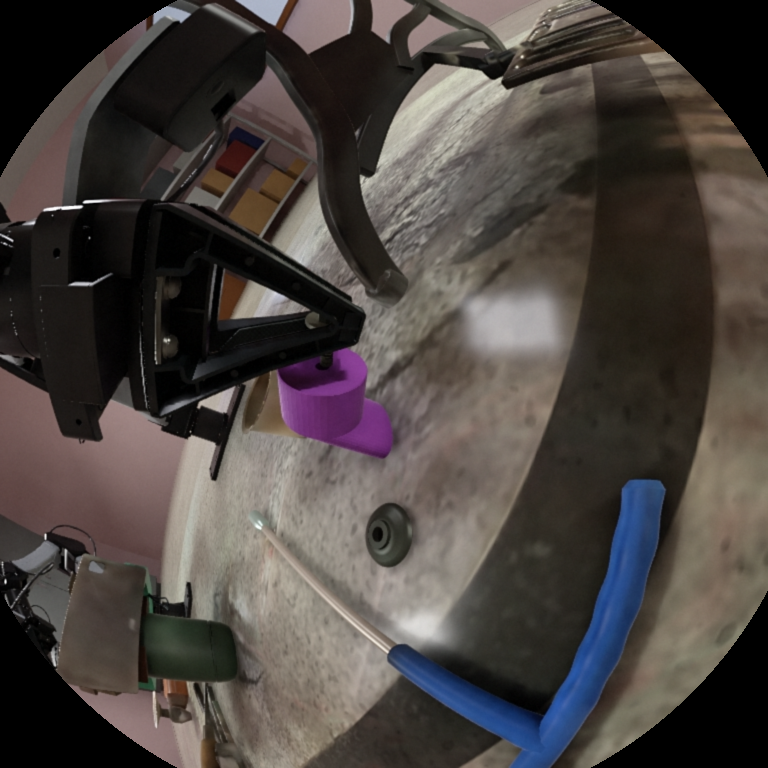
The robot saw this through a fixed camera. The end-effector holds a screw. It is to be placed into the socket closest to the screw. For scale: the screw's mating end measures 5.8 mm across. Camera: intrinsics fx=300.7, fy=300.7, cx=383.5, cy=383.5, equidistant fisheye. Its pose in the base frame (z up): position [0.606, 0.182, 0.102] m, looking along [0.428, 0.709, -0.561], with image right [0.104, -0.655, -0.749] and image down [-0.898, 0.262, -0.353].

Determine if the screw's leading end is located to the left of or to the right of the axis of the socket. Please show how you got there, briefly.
Leading end at (326, 364), socket at (322, 366)
Gap along the axis ≈ 1.8 mm
Pushed straight in, it lands at (326, 368)
Its miss has a component of 3.9 px to the right
Scale that way ≈ 2.19 px/mm
Offset = 3.9 / 2.19 = 1.8 mm
Answer: Right
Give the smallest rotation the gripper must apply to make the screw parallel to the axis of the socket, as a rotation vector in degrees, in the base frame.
[-1, 0, 0]
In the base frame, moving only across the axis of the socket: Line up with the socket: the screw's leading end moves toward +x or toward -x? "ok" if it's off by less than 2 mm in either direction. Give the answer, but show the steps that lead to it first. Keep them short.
Move to the right ≈ -1.8 mm, along [0.18, -0.50, -0.85]
Move further from the camera ≈ 1.5 mm, along [0.86, 0.50, -0.11]
x: -1.8 × 0.18 + 1.5 × 0.86 = 1.0 mm
Answer: ok
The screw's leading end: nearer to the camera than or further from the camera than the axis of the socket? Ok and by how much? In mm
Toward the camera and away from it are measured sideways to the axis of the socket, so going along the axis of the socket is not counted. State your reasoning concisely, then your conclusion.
Leading end at (326, 364), socket at (322, 366)
Gap along the axis ≈ 1.8 mm
Pushed straight in, it lands at (326, 368)
Its miss has a component of 1.8 px nearer to the camera
Scale that way ≈ 1.23 px/mm
Offset = 1.8 / 1.23 = 1.5 mm
Answer: Nearer, 1.5 mm
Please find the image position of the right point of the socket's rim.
(329, 366)
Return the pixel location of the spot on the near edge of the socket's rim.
(322, 370)
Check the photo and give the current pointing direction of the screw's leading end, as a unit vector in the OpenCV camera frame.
[-0.15, 0.80, 0.59]
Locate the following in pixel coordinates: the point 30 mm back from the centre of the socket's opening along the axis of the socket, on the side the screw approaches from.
(324, 305)
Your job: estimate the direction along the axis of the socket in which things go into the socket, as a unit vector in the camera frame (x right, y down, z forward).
[-0.13, 0.80, 0.59]
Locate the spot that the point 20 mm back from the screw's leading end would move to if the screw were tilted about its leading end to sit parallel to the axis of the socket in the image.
(327, 324)
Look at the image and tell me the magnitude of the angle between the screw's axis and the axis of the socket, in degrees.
1 deg
